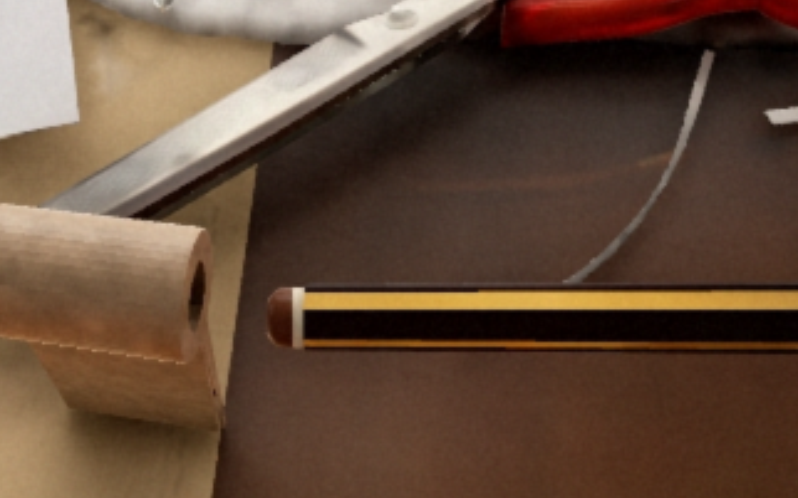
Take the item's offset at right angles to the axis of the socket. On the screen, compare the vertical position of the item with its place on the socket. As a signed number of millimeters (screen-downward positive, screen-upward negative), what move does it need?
-1.3 mm

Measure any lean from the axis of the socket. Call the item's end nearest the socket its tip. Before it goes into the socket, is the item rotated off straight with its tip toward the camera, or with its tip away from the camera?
It's rotated with its tip toward the camera.

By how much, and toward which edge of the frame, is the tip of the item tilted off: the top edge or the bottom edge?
8° toward the bottom edge

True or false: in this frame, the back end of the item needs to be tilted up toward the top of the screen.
False

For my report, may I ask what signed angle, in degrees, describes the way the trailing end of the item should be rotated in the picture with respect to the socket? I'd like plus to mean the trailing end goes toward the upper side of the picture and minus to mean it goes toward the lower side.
-8°
